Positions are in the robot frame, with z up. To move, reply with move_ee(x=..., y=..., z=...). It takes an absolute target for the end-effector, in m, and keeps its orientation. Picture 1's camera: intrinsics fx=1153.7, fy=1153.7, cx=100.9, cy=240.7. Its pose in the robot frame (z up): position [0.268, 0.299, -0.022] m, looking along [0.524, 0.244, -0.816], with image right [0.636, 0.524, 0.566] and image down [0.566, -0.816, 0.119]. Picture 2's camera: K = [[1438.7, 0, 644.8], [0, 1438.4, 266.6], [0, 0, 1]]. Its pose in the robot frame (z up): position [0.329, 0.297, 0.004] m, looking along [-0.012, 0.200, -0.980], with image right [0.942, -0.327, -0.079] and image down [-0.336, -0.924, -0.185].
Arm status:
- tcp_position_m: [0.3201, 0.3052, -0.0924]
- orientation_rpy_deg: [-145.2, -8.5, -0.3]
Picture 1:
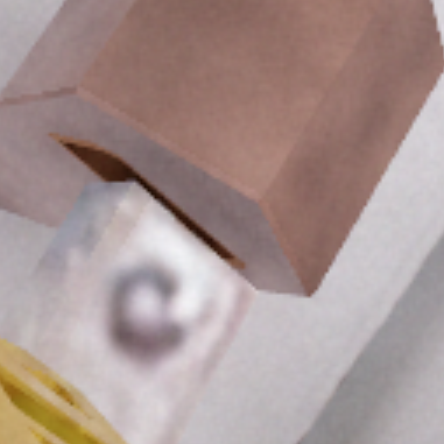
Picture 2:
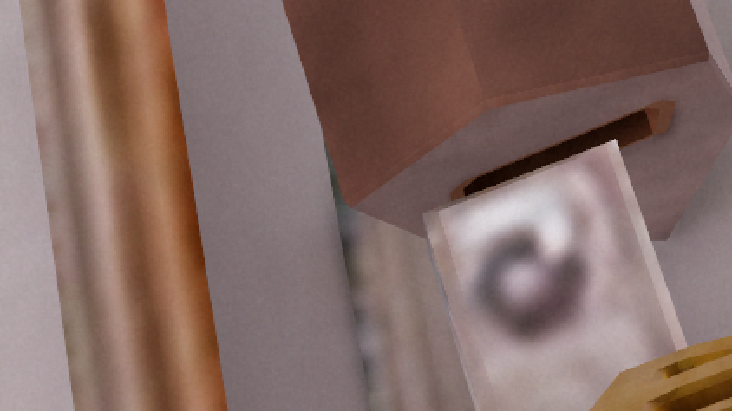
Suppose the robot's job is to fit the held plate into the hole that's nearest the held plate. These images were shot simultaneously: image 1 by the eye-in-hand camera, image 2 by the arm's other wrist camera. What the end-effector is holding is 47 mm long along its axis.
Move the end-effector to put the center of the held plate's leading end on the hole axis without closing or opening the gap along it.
move_ee(x=0.3231, y=0.3052, z=-0.1033)
